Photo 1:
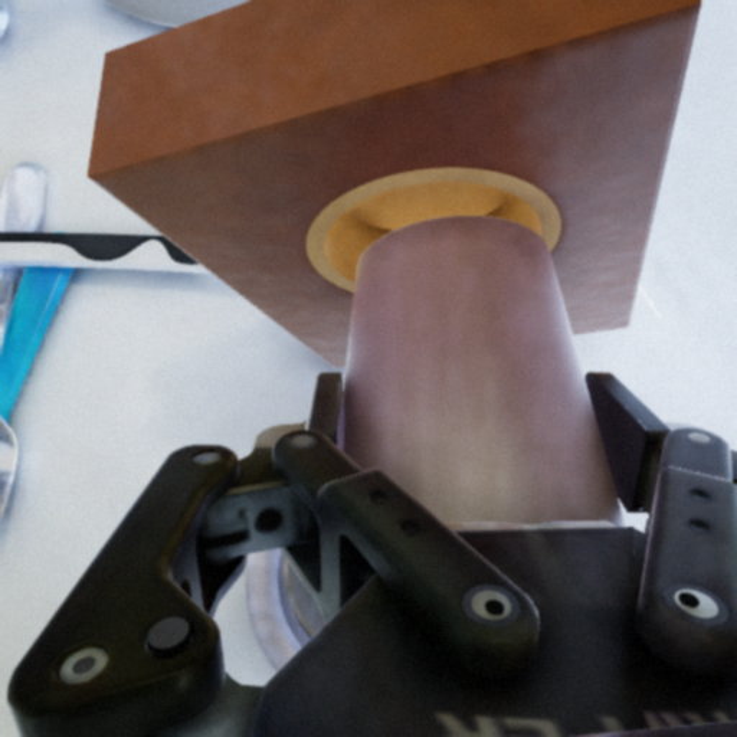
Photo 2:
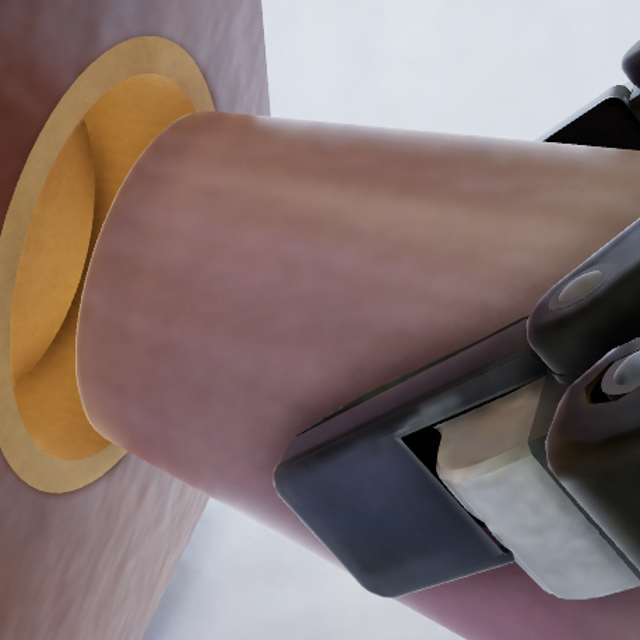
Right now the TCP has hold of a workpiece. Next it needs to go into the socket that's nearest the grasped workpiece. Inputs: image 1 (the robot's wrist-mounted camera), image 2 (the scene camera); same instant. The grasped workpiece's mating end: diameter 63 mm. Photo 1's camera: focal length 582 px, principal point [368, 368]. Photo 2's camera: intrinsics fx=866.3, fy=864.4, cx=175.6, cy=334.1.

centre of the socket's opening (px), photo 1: [431, 248]
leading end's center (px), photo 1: [450, 261]
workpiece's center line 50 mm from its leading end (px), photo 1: [462, 425]
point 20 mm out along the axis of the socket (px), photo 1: [435, 309]
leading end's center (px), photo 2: [159, 277]
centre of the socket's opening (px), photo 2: [126, 274]
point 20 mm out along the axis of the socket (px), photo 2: [239, 305]
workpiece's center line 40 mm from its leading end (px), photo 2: [390, 350]
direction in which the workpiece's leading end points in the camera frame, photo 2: [-0.89, -0.30, 0.34]
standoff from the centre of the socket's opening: 2.8 mm
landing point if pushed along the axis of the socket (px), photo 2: [144, 274]
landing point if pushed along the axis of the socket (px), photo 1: [449, 253]
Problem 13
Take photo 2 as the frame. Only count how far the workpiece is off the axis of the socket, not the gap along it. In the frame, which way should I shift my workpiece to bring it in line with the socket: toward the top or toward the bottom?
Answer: bottom
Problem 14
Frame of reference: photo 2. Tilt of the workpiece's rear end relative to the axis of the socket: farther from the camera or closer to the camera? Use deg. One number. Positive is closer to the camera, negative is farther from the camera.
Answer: -1
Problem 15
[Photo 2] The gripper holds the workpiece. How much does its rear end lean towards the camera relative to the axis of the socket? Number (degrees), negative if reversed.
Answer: -1
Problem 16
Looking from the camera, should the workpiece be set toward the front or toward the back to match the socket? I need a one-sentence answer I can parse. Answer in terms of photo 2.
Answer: It should be set toward the front.
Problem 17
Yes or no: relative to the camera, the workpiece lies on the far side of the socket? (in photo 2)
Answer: Yes
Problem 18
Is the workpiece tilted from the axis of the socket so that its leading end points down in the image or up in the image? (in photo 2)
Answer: up
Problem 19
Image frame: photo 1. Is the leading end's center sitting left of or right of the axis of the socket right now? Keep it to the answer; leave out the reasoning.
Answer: right
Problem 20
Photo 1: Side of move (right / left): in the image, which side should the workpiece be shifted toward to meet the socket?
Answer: Left
